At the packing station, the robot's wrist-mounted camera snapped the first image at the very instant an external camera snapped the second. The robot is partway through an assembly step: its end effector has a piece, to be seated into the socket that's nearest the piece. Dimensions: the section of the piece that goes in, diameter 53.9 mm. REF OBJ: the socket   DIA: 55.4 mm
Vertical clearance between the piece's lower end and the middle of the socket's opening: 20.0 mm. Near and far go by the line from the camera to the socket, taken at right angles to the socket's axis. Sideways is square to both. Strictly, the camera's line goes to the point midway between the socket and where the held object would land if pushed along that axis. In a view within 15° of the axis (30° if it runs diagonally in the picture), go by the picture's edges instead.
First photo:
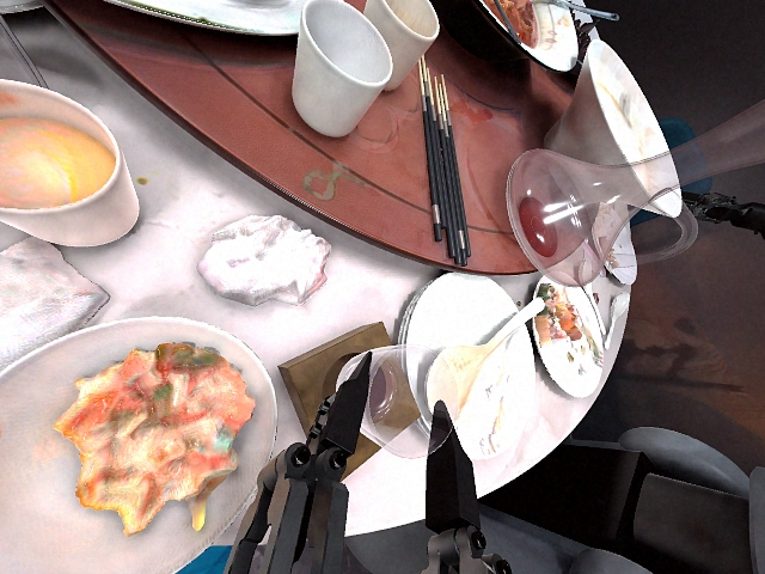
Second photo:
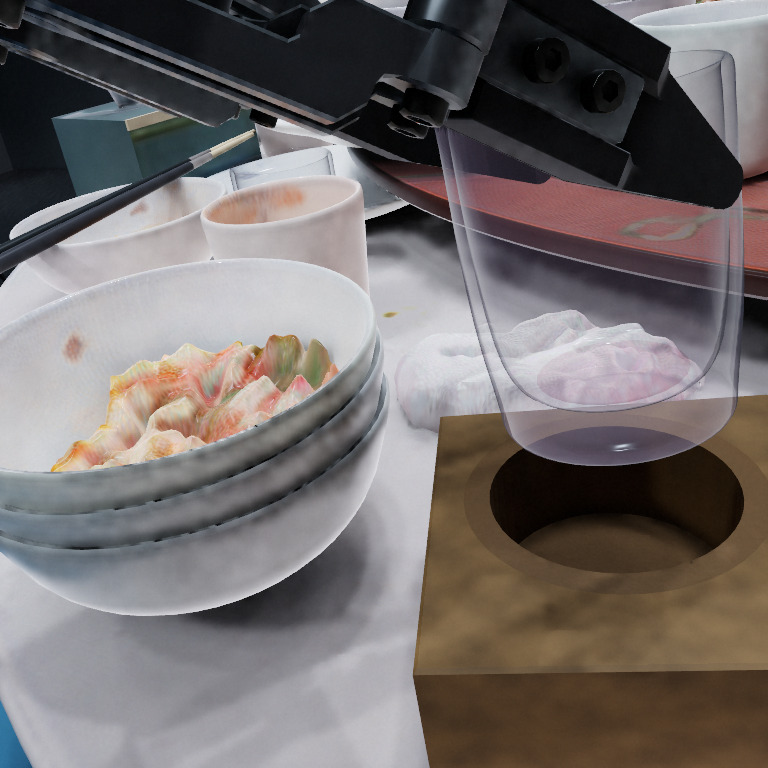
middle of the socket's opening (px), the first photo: [356, 388]
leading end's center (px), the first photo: [368, 387]
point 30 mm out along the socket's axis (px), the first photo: [373, 392]
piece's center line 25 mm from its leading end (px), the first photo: [381, 390]
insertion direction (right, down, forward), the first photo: [-0.49, 0.22, 0.84]
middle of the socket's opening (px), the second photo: [611, 490]
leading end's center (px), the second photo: [616, 409]
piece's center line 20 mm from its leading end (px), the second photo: [605, 325]
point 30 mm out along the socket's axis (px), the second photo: [608, 375]
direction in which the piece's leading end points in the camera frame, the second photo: [0.22, 0.89, 0.39]
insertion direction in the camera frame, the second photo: [0.15, 0.87, 0.47]
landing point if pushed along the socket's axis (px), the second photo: [617, 484]
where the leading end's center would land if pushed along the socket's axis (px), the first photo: [356, 384]

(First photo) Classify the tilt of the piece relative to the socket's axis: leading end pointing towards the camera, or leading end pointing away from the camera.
away

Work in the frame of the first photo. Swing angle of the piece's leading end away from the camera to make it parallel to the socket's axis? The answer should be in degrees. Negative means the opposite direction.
-6

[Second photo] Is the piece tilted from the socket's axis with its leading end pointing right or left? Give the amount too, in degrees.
5° right

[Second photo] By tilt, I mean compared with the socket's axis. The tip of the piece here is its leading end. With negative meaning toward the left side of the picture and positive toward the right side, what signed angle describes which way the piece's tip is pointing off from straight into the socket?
+5°

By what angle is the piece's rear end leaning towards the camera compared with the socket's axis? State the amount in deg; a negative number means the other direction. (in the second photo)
-3
